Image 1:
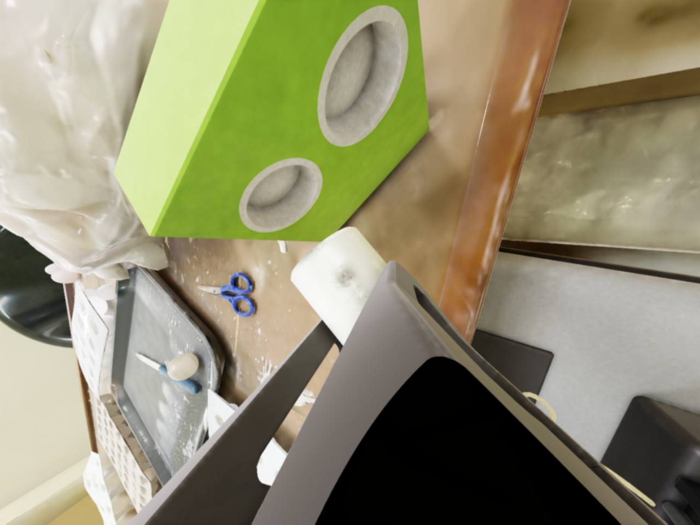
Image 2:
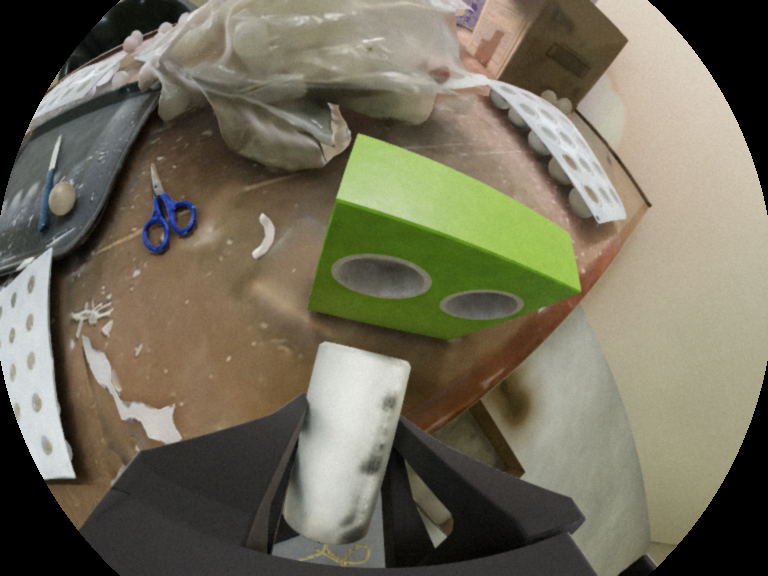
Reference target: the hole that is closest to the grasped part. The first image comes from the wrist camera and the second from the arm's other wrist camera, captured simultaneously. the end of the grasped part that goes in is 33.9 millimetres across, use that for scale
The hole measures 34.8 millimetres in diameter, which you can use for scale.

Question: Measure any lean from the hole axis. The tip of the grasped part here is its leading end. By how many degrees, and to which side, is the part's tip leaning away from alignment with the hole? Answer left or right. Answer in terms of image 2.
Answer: 5 degrees, right
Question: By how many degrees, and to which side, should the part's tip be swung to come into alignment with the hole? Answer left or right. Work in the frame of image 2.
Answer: 5 degrees, left
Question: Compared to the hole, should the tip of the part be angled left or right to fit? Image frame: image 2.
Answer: Left.
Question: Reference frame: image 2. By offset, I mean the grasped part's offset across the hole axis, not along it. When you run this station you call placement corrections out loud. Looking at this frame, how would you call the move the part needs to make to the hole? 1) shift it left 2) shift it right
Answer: 2
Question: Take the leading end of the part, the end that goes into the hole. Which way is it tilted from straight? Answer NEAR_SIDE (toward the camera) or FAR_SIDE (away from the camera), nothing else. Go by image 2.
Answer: NEAR_SIDE
